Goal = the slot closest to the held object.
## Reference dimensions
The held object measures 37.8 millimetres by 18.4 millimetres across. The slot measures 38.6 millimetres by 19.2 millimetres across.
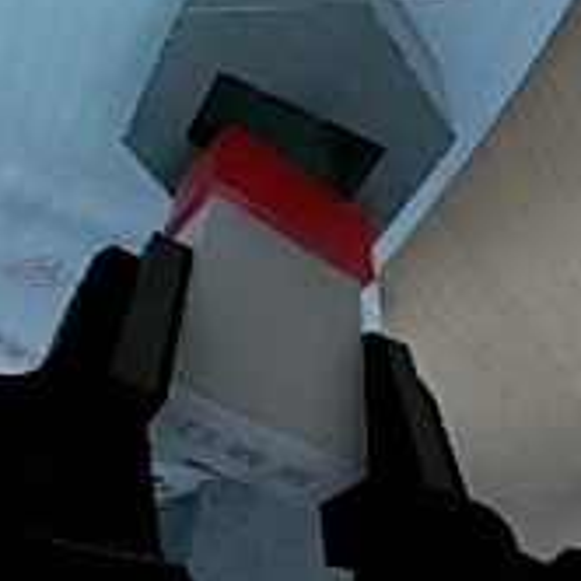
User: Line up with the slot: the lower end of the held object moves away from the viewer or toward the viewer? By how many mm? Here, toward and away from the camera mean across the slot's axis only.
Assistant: 12 mm toward
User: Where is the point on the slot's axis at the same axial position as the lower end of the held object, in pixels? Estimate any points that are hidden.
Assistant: (283, 153)
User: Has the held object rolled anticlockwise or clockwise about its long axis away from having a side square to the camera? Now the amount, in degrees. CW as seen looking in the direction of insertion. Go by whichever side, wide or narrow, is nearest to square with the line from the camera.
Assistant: 32° clockwise
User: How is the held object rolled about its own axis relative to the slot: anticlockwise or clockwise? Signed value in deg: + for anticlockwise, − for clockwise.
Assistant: -11
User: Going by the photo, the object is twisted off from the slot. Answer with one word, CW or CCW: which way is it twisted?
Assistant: CW
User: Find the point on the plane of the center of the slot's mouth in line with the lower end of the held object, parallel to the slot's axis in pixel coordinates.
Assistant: (277, 189)
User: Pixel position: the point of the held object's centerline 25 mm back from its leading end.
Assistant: (267, 276)
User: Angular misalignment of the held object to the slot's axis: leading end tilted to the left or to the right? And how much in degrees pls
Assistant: 1° left
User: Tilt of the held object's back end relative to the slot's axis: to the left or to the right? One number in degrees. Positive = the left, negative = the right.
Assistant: -1
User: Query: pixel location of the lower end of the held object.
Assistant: (276, 199)
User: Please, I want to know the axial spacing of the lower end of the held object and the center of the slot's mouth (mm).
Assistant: 3
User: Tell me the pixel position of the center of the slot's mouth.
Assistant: (284, 144)
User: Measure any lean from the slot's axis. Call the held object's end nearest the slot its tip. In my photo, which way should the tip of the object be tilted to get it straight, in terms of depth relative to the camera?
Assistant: Toward the camera
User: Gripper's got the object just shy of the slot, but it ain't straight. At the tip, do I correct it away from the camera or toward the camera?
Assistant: Toward
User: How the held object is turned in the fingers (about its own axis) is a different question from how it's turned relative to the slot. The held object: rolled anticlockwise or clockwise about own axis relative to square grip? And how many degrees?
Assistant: 7° clockwise
